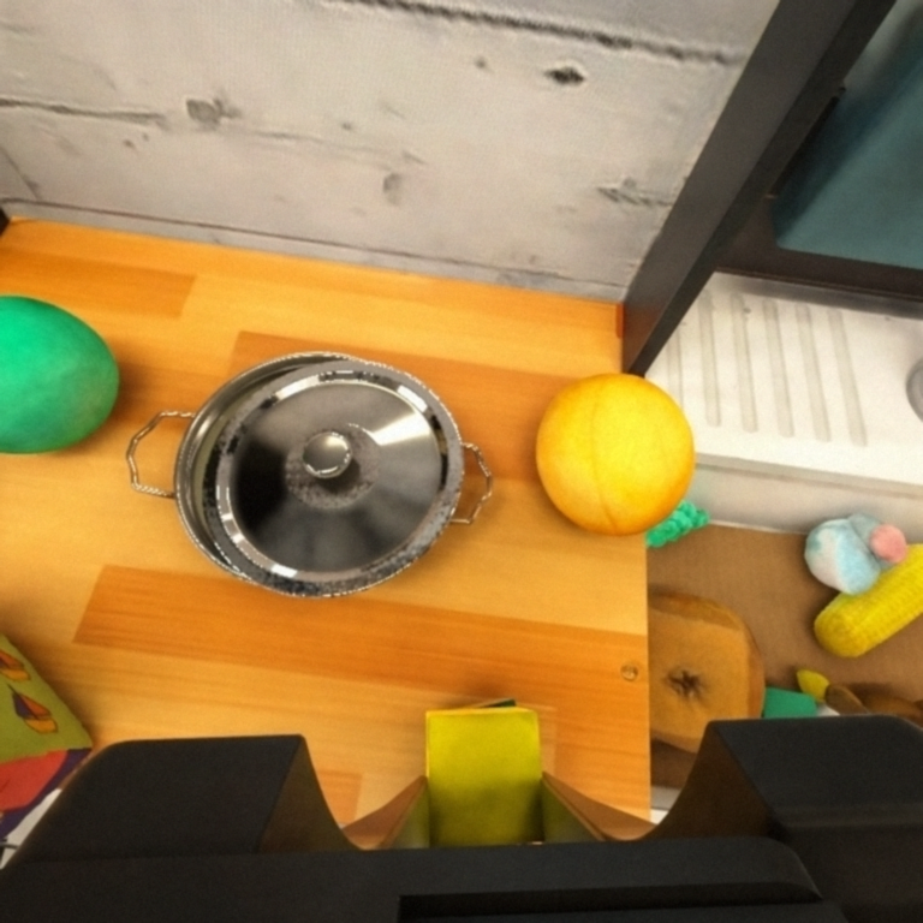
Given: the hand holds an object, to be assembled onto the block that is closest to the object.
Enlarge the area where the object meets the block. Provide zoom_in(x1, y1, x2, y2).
zoom_in(360, 620, 630, 890)
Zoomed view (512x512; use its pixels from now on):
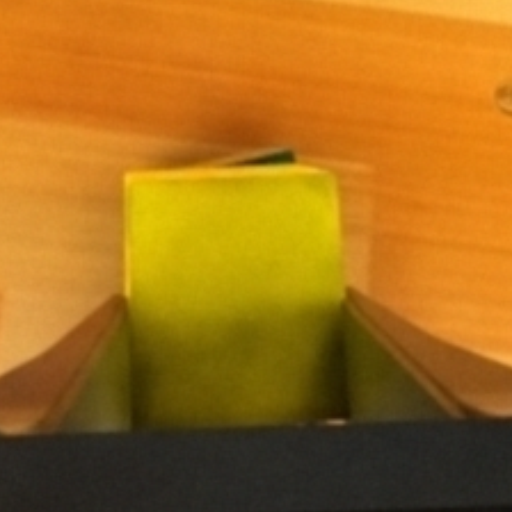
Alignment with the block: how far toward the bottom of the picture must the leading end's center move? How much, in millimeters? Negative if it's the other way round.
-0.4
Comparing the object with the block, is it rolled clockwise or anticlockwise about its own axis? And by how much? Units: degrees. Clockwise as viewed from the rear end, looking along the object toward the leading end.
9° clockwise
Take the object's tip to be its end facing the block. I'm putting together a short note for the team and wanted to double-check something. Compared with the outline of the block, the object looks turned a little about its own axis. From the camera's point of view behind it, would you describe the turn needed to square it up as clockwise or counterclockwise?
Counterclockwise
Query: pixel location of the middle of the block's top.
[231, 261]
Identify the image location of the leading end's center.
[217, 268]
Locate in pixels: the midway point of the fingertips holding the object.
[225, 317]
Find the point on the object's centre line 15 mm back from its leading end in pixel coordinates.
[227, 282]
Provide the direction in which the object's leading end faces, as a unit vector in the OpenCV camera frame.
[-0.08, 0.39, 0.92]
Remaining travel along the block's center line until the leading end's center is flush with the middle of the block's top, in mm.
Unclear when looking along the axis: probably 0 to 11 mm. A side view would settle it.
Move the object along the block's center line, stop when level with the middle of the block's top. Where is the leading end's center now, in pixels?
[214, 264]
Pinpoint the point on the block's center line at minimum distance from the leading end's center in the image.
[235, 265]
